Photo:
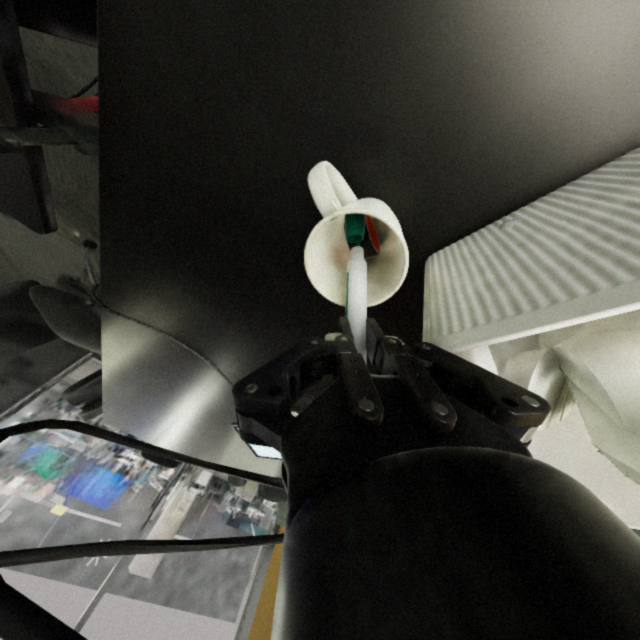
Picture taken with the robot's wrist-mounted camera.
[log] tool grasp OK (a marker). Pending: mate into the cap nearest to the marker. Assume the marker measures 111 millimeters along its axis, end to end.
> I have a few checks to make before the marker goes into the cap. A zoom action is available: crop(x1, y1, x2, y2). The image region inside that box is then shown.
crop(310, 200, 410, 300)
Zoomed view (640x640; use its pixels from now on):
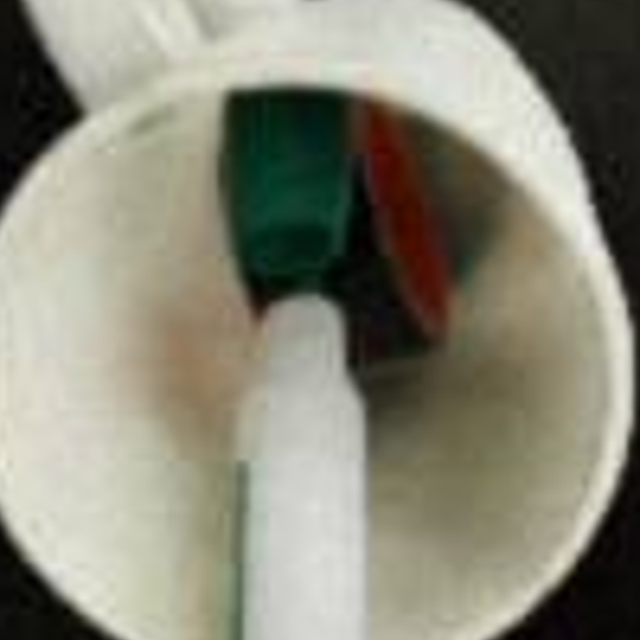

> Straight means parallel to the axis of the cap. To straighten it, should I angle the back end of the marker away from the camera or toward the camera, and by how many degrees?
Away from the camera, 5.9 degrees

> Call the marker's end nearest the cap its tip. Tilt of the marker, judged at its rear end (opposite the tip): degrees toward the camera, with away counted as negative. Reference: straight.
5.9°

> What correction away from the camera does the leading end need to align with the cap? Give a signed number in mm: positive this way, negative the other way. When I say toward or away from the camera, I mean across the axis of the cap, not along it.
-1.8
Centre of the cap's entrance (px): (286, 246)
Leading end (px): (302, 272)
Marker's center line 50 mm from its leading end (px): (296, 600)
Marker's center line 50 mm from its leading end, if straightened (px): (290, 612)
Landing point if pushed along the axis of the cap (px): (303, 252)
